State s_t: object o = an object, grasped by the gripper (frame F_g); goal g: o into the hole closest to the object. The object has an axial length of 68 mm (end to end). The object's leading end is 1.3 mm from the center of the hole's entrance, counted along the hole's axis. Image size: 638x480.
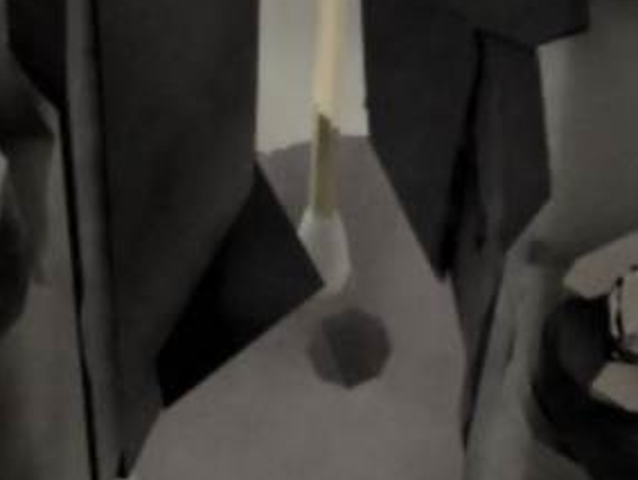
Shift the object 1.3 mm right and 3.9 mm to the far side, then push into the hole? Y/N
No. That move goes the wrong way. Tilt the object's back end 14° left and 9° to the near side, pivoting on its leading end. Shift the object 1.3 mm right and 3.9 mm to the near side. Then push it straight in.
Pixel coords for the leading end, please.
(317, 306)
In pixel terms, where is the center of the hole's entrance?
(349, 348)
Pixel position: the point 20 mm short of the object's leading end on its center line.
(325, 149)
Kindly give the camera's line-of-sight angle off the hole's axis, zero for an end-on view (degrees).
23
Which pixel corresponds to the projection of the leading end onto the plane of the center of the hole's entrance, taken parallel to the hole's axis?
(319, 312)
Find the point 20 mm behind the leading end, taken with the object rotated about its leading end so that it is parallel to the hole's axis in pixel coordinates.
(276, 199)
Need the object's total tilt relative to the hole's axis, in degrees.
16
